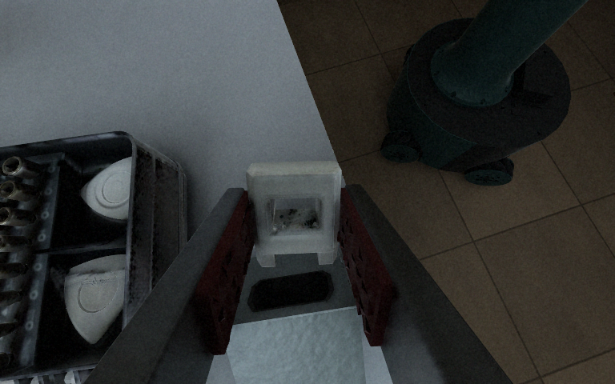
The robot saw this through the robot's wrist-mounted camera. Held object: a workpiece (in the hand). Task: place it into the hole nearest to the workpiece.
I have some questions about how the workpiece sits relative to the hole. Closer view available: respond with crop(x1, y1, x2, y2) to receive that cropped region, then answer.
crop(210, 120, 440, 350)
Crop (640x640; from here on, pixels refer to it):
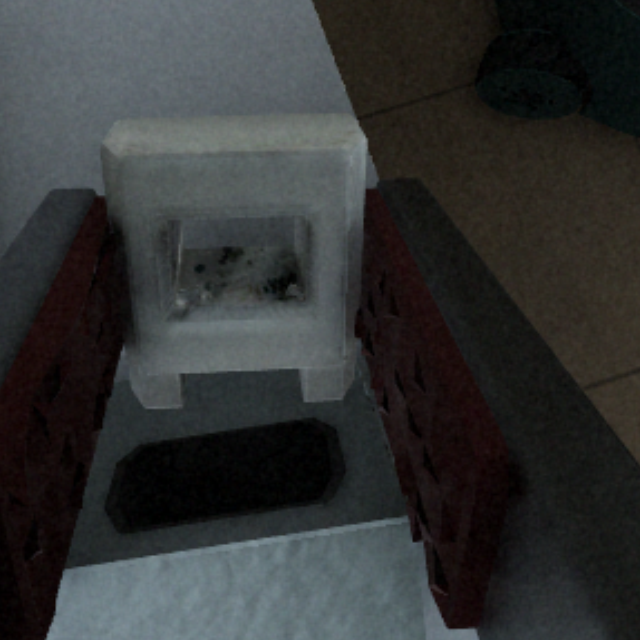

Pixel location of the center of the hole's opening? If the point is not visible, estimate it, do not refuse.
(226, 470)

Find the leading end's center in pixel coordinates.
(243, 383)

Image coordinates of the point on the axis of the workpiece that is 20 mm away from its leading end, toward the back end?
(237, 240)

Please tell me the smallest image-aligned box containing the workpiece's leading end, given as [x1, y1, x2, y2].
[131, 351, 355, 419]

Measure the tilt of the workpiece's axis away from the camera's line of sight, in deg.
51

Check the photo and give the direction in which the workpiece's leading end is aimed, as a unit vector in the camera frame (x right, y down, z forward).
[0.02, 0.92, 0.39]

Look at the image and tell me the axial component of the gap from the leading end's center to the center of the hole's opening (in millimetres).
13.4

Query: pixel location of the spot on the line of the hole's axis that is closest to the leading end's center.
(209, 381)

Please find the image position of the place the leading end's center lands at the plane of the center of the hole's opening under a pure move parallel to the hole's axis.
(259, 473)

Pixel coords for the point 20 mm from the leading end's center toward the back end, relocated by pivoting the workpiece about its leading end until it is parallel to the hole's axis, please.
(218, 233)

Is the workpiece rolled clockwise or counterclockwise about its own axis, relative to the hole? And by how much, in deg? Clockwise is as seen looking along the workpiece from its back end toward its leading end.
1 degree clockwise

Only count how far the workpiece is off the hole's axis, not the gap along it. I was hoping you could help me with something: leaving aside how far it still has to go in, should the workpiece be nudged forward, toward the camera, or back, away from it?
back

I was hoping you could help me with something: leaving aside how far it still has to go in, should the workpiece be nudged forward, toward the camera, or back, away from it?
back

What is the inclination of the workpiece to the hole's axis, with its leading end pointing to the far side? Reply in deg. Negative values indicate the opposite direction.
9

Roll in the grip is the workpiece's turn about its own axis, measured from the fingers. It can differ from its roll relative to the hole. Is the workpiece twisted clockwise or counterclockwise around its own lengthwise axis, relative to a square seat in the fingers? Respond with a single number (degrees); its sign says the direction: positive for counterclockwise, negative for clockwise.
0

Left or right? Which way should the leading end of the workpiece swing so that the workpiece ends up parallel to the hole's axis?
Right
